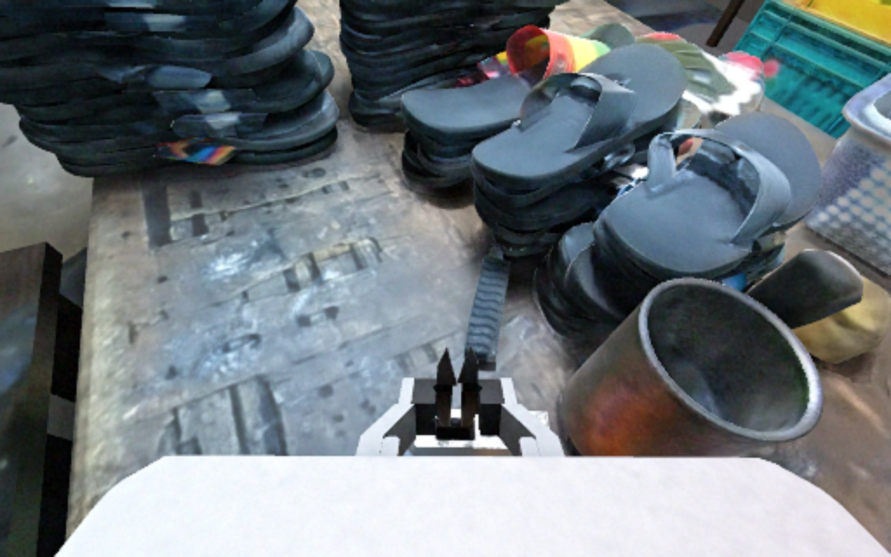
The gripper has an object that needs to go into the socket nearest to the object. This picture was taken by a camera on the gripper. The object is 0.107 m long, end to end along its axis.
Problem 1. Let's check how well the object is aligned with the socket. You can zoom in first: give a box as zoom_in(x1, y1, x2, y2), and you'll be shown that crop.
zoom_in(370, 320, 550, 500)
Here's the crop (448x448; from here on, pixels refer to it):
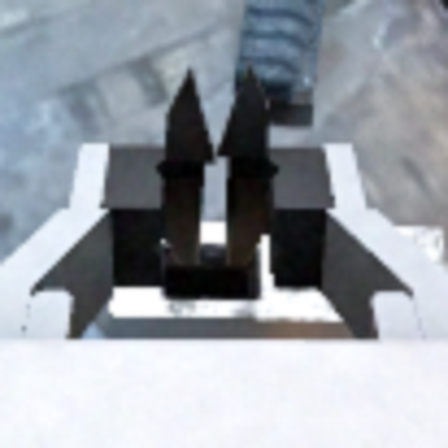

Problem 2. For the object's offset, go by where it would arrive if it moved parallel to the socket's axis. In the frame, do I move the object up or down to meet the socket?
down

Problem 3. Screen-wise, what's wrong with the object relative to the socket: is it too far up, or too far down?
It's too far up on the screen.

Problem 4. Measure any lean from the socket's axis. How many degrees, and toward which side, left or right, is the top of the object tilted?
4.9 degrees, left

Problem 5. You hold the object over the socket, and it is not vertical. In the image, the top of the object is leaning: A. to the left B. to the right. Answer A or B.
A

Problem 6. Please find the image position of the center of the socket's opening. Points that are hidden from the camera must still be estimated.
(211, 271)

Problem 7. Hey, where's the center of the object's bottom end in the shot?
(211, 258)

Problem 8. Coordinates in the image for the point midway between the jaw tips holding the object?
(215, 168)

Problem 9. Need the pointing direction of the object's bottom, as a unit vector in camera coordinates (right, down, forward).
[0.01, 0.58, 0.82]

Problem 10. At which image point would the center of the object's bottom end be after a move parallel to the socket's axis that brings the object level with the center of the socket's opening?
(210, 261)

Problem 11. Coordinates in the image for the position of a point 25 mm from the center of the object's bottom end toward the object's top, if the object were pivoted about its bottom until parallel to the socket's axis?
(222, 227)
